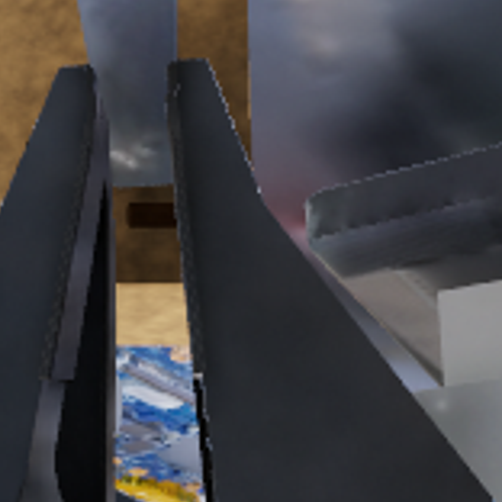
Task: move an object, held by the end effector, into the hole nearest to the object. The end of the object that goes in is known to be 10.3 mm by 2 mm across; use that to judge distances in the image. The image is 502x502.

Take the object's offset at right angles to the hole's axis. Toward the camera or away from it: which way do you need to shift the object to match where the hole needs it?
Away

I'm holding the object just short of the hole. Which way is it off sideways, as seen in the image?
Left.

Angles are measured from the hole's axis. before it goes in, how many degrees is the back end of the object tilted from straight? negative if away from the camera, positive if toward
-6°

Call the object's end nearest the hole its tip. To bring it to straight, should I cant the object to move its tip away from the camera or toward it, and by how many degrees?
Tip away from the camera, 6°

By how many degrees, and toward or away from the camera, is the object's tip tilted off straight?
6 degrees, toward the camera.
